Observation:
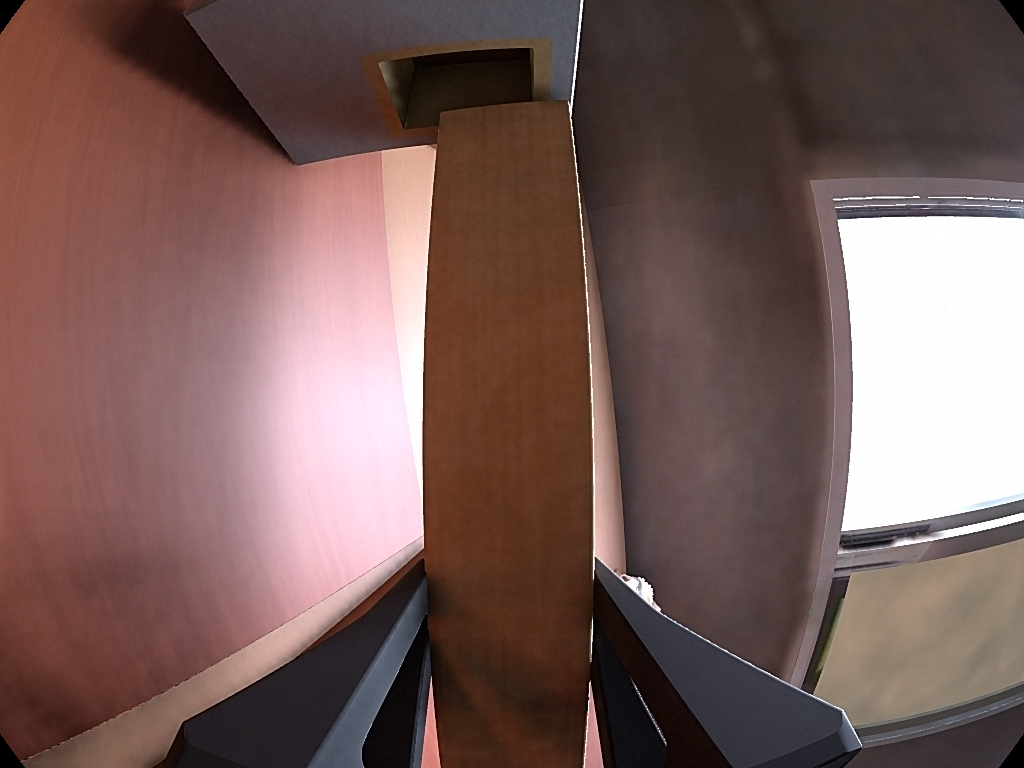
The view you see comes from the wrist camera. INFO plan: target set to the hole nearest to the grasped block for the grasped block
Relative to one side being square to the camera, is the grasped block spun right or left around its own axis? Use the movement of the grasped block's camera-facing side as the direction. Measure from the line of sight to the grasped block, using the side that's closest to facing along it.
Left
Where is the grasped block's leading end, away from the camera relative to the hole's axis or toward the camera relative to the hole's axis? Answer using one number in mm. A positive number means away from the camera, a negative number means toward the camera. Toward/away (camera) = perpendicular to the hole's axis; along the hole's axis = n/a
17.1
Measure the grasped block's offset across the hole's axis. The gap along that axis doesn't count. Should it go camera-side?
Yes.
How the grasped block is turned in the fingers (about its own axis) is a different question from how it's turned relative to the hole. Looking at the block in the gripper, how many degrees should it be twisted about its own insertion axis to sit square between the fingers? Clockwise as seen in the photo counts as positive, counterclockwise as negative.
7.9°
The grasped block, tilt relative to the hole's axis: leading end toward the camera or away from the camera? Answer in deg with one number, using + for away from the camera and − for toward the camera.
-0.4
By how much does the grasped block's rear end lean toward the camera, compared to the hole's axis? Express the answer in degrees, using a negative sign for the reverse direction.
-0.4
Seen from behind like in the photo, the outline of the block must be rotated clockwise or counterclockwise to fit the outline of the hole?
clockwise
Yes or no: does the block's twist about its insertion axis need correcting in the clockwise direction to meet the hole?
Yes
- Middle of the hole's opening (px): (461, 90)
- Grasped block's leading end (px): (508, 131)
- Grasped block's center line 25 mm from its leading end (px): (509, 192)
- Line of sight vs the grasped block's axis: 47.7°
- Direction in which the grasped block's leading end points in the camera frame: [-0.01, -0.99, 0.15]
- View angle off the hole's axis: 41.9°
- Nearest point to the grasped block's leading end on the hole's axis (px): (460, 93)
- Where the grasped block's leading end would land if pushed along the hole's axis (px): (508, 128)
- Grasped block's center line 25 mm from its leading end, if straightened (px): (509, 192)
